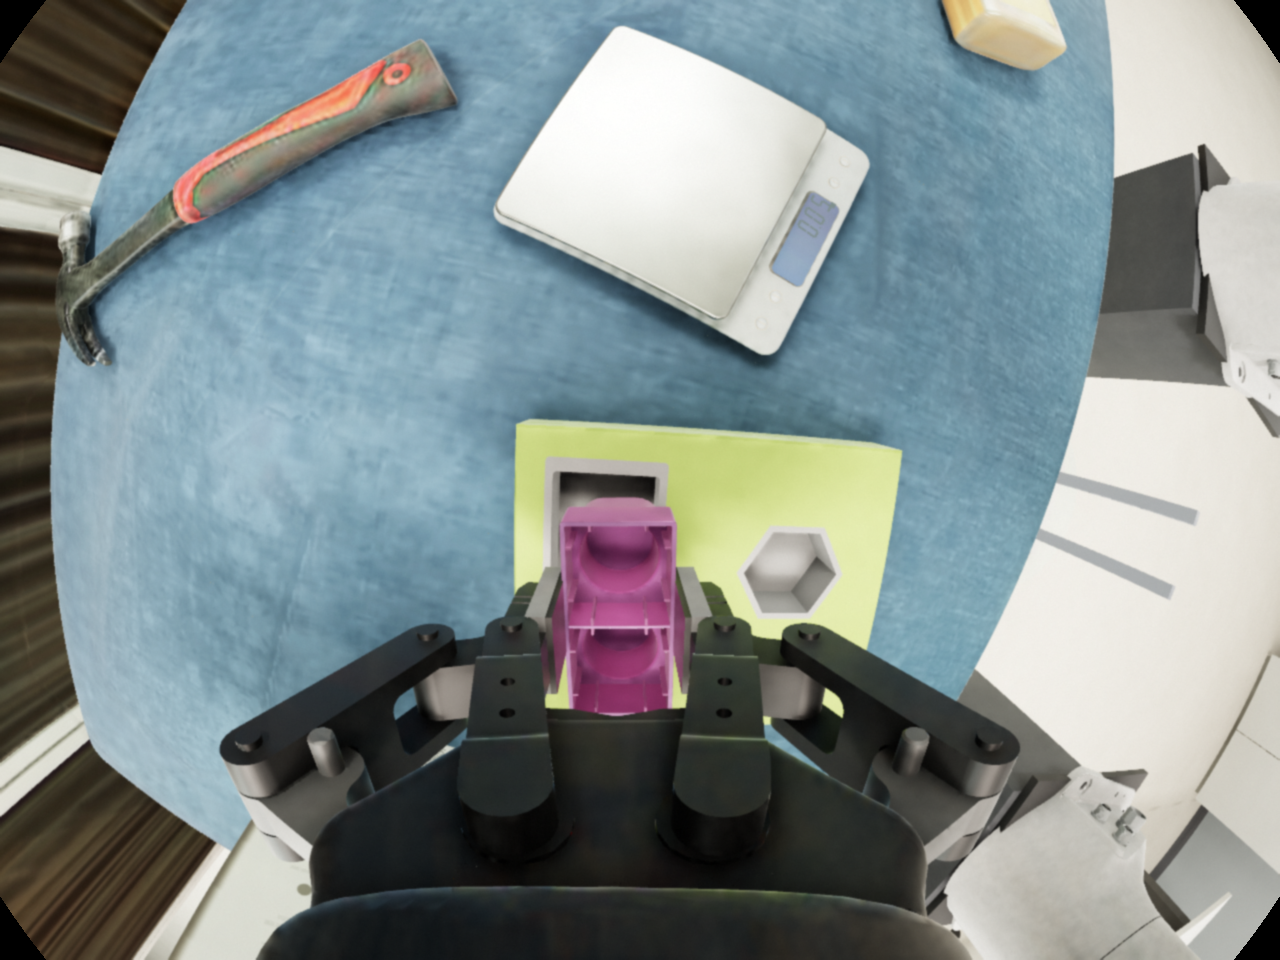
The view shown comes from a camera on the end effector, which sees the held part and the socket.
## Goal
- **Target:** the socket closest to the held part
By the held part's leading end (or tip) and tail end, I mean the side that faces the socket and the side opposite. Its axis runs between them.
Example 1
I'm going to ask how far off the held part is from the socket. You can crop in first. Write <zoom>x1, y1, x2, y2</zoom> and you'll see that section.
<zoom>460, 440, 810, 790</zoom>
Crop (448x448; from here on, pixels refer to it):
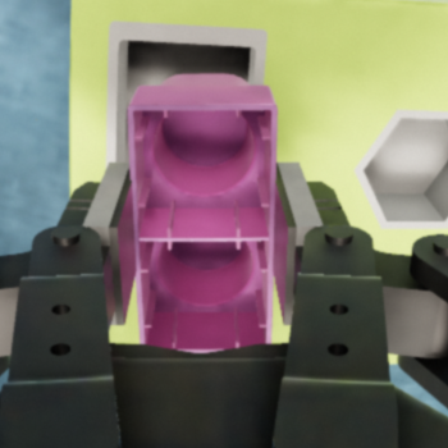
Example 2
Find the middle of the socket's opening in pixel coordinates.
(181, 162)
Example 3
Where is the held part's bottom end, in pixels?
(205, 179)
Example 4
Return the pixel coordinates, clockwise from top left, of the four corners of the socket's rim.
(118, 39), (256, 47), (239, 271), (115, 264)
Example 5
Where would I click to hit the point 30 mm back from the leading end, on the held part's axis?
(204, 225)
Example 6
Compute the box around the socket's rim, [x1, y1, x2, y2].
[115, 39, 256, 271]
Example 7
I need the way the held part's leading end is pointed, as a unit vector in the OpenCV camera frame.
[-0.03, -0.17, 0.98]
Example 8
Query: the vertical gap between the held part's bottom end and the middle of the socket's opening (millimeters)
7.0 mm
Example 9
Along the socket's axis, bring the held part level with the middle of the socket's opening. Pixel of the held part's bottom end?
(205, 170)
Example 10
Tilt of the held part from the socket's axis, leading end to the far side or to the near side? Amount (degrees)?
0 deg
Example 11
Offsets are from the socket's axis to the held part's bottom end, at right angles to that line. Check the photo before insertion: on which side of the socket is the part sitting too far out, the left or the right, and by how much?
The right, 7.0 mm
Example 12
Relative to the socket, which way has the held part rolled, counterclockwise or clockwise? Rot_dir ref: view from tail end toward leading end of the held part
Counterclockwise
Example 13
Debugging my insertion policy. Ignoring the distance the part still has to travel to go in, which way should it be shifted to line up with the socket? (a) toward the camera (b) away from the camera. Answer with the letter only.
a
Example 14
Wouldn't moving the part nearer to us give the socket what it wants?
Yes
